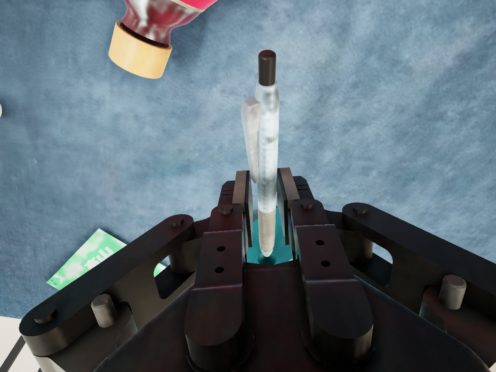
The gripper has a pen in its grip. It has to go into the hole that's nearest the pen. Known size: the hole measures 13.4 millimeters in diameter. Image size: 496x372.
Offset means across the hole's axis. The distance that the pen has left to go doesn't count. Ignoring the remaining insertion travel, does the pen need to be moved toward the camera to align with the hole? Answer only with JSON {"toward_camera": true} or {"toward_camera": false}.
{"toward_camera": true}
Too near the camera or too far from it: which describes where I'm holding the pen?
Too far from it.
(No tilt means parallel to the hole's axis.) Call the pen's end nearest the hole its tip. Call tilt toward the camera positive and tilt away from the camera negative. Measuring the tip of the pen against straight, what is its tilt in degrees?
-16.5°
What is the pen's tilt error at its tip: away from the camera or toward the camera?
The tip is off by 16.5° away from the camera.
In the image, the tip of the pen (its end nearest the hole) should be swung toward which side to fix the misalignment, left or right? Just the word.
right
